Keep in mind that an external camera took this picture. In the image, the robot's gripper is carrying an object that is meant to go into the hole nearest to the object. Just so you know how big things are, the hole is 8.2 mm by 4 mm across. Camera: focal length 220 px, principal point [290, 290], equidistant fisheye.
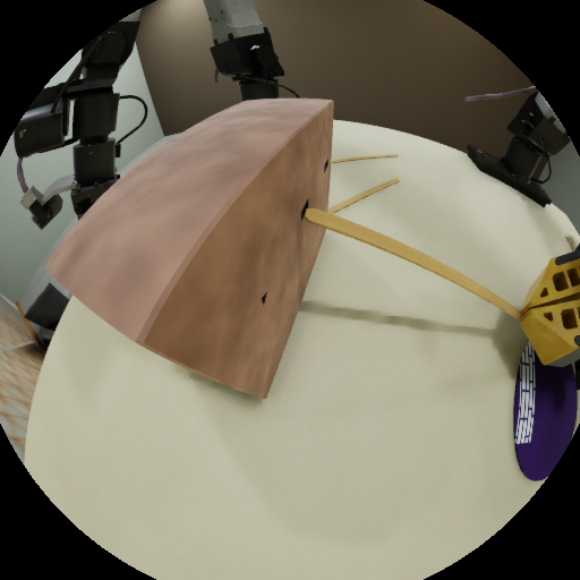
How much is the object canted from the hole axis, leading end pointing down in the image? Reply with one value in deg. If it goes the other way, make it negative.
-8
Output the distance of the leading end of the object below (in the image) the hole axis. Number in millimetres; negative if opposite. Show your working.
Leading end at [305, 213], hole at [305, 209]
Gap along the axis ≈ 2.3 mm
Pushed straight in, it lands at [298, 212]
Its miss has a component of 3.6 px down in the image
Scale that way ≈ 2.87 px/mm
Offset = 3.6 / 2.87 = 1.3 mm
So: 1.3
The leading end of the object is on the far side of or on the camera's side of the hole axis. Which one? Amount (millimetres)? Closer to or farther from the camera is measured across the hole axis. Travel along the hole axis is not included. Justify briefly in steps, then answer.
Leading end at [305, 213], hole at [305, 209]
Gap along the axis ≈ 2.3 mm
Pushed straight in, it lands at [298, 212]
Its miss has a component of 6.1 px towards the camera
Scale that way ≈ 0.69 px/mm
Offset = 6.1 / 0.69 = 8.8 mm
So: 8.8 mm to the camera's side
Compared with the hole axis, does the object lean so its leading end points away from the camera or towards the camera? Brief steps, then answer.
If it were straight, the object would be seen about 77° from end-on
It's seen about 92° from end-on
Its rear end leans 92 - 77 = 15° away from the camera, so its leading end points towards the camera
So: Towards
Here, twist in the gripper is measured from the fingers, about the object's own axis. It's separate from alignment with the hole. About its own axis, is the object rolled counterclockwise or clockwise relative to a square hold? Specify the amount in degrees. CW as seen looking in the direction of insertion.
Hard to tell from this view: probably between 0° and 32° counterclockwise. I'd look again from closer, or from another side.
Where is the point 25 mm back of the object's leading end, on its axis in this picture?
[375, 238]
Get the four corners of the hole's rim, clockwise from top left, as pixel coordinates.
[308, 198], [308, 207], [301, 220], [301, 211]
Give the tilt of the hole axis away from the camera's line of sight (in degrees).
77
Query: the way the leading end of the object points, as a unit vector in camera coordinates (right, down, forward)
[-0.95, -0.29, -0.07]
